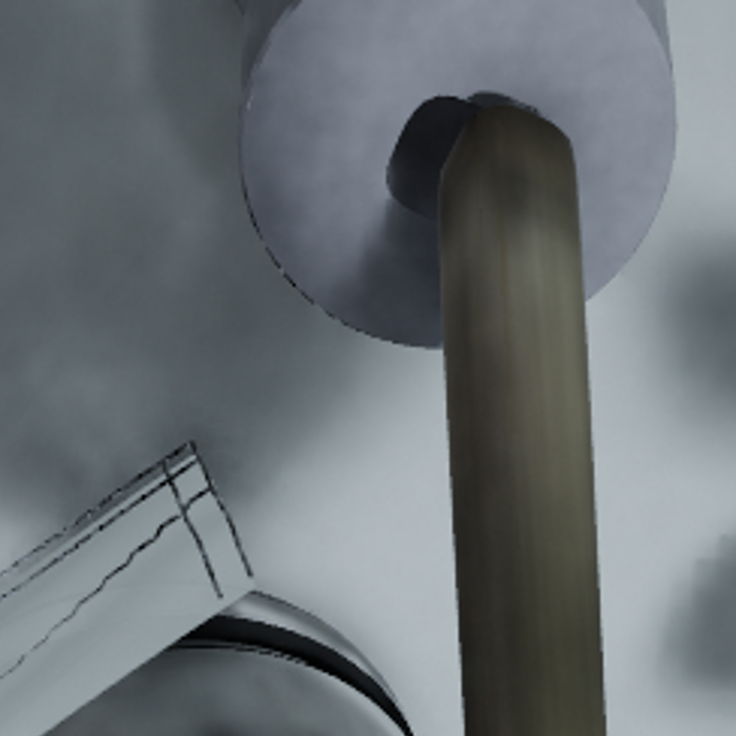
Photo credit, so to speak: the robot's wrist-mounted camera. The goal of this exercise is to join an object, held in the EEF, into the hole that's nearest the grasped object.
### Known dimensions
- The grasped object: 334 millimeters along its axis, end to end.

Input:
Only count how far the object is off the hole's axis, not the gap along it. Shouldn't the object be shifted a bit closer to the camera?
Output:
No
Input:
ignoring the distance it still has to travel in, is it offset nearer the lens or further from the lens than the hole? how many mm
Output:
nearer the lens, 3.5 mm
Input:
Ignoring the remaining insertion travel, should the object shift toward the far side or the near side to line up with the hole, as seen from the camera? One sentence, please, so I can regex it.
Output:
It should shift toward the far side.
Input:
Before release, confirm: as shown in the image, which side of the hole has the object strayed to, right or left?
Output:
Right
